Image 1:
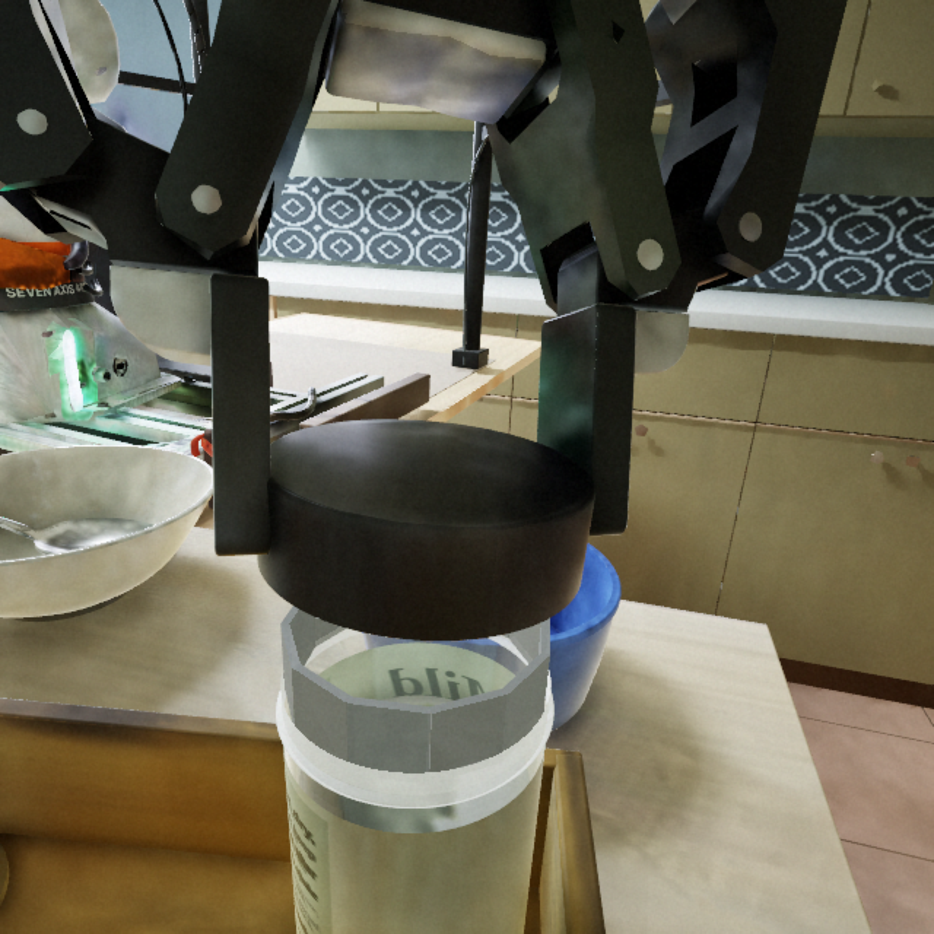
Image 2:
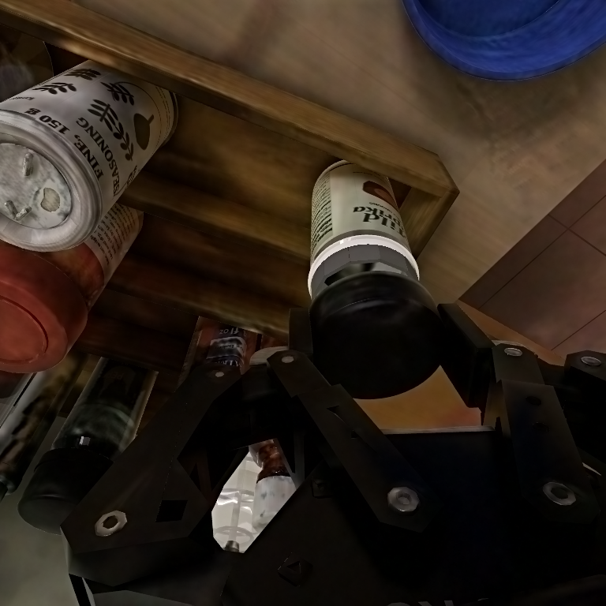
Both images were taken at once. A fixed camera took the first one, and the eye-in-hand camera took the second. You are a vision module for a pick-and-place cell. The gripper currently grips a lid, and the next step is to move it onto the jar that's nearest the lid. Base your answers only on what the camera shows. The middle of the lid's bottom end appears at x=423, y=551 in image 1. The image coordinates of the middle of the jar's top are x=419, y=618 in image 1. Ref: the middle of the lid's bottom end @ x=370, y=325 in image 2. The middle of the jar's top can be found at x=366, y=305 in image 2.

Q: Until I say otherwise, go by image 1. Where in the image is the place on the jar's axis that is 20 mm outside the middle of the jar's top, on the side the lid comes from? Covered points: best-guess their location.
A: x=422, y=510
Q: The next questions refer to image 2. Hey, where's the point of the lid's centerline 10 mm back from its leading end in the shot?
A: x=374, y=342
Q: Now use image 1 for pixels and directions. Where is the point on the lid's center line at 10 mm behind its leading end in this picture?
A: x=428, y=494
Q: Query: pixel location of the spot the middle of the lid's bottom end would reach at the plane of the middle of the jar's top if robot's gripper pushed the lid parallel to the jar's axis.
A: x=421, y=617
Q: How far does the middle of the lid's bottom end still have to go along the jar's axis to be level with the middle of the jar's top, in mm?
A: 12.6 mm
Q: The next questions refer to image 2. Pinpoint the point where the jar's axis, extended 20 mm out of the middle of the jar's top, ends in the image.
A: x=371, y=338
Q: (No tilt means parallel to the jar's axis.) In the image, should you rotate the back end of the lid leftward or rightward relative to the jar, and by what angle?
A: Leftward, 3.4°
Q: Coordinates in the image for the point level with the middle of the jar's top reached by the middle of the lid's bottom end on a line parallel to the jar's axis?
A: x=367, y=305
